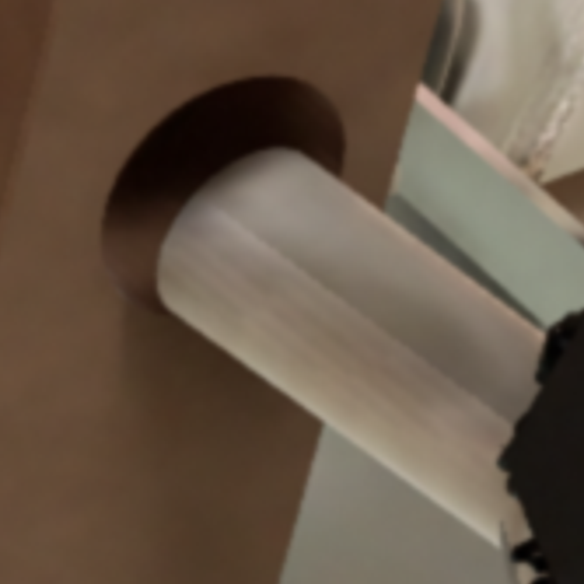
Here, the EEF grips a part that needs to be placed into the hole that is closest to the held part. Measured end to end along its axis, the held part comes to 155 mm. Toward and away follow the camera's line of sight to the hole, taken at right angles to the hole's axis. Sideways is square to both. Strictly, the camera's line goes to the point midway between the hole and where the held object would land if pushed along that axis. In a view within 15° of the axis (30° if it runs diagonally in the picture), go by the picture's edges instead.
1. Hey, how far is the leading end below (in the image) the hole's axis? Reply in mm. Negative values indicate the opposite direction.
+1.5
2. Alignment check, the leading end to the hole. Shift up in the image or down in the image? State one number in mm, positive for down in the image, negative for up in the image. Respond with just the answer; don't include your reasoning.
-1.5
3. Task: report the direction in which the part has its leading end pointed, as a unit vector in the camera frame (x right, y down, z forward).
[-0.64, -0.51, 0.58]
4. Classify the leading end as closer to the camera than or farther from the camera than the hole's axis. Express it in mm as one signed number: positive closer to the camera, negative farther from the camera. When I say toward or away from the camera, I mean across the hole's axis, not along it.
-1.0
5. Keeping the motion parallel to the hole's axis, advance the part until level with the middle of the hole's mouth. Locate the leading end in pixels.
(217, 213)
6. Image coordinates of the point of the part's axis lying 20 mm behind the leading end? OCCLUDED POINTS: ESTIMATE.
(398, 362)
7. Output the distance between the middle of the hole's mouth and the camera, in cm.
55.3 cm
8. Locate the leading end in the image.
(236, 230)
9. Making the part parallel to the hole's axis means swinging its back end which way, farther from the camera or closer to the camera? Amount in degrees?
7° closer
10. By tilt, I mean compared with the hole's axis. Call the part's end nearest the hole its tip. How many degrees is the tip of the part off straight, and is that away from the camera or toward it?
7°, toward the camera
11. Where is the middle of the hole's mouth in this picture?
(224, 193)
